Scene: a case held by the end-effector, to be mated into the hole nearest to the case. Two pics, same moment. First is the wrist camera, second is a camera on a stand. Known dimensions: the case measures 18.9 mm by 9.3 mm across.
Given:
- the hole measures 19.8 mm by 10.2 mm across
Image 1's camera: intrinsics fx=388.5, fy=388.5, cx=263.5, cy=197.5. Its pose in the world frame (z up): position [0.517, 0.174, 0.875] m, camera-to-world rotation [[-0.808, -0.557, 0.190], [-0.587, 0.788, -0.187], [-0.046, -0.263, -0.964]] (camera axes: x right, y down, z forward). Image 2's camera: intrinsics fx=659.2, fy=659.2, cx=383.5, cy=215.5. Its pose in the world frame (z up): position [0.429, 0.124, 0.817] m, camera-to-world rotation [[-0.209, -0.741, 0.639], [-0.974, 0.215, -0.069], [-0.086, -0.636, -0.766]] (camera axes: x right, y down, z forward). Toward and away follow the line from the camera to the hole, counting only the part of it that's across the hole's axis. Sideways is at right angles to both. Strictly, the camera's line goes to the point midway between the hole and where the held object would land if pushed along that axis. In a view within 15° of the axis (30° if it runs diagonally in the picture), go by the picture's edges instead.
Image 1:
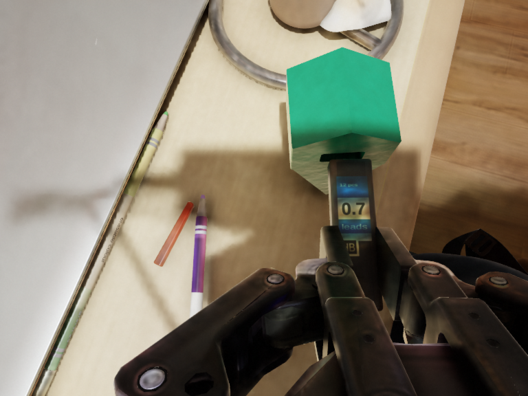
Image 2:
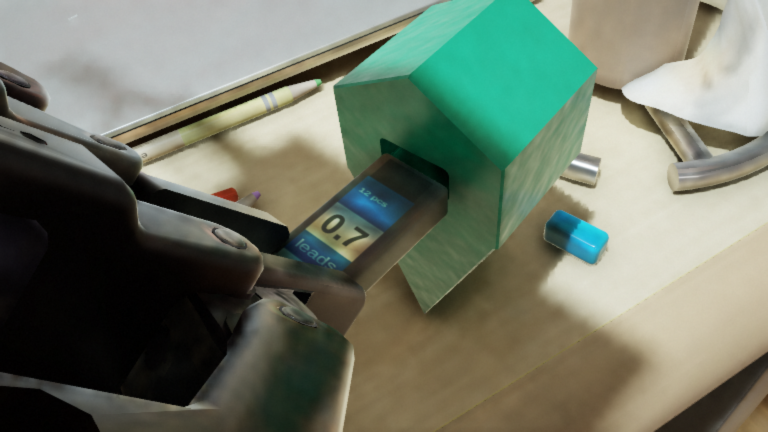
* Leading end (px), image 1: (348, 161)
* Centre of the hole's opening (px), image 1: (341, 157)
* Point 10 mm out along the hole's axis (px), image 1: (344, 177)
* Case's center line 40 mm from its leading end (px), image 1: (354, 249)
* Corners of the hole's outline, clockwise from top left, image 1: (321, 154), (365, 151), (361, 159), (319, 162)
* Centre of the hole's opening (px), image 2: (414, 169)
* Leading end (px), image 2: (417, 181)
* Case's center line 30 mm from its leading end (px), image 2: (324, 265)
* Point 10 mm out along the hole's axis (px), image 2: (386, 195)
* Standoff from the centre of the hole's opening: 2.5 mm
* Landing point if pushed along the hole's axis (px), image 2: (424, 174)
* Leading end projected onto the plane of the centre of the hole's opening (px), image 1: (348, 156)
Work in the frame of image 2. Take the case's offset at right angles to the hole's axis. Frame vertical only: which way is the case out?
Toward the bottom
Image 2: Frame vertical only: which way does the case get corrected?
Toward the top
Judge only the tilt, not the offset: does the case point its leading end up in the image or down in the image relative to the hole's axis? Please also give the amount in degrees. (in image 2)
Down, 3°
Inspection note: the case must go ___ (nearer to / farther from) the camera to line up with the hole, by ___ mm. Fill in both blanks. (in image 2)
Farther from, 1.5 mm
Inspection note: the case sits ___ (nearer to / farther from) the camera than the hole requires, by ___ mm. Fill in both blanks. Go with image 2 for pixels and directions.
Nearer to, 1.5 mm
